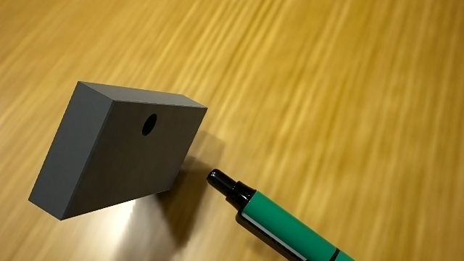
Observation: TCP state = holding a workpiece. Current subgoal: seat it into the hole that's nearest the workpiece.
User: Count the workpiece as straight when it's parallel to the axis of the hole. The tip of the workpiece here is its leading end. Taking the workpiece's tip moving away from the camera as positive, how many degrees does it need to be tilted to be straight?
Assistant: 7°

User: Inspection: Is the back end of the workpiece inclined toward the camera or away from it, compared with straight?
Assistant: The back end is inclined 7° away from the camera.

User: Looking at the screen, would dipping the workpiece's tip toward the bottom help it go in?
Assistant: Yes

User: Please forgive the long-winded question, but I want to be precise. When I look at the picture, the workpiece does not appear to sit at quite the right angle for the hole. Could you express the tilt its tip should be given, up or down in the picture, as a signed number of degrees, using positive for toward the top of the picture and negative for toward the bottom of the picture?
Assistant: -7°

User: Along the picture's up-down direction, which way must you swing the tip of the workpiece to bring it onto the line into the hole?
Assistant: Downward

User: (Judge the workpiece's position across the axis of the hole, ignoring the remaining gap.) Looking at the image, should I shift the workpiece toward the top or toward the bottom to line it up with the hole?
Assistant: Shift it toward the top of the image.

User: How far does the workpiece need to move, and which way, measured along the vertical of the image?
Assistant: 5.3 mm toward the top

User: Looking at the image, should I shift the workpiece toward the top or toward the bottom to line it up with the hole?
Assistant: Shift it toward the top of the image.

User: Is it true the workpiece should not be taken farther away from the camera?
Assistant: Yes
